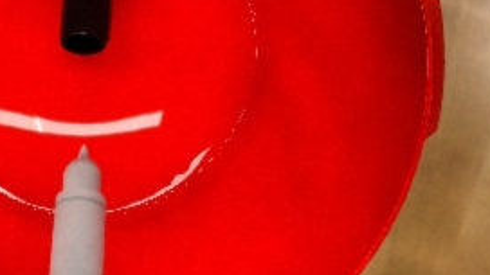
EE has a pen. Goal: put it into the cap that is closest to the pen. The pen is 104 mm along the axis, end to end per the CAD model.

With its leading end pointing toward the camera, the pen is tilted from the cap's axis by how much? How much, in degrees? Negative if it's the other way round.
-11

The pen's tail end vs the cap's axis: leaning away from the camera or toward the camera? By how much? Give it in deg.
toward, 11°

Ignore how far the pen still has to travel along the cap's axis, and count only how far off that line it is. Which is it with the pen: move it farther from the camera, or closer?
Move it farther from the camera, 2.6 mm.

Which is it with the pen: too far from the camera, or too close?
Too close to the camera, 2.6 mm.
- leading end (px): [84, 145]
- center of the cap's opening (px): [83, 44]
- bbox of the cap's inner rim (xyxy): [62, 34, 103, 54]
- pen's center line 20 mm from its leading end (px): [79, 219]
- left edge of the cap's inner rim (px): [62, 43]
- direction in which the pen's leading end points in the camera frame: [0.07, -0.88, 0.47]
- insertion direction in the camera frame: [0.07, -0.95, 0.30]
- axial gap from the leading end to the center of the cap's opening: 28.0 mm
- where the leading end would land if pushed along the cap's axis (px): [91, 40]
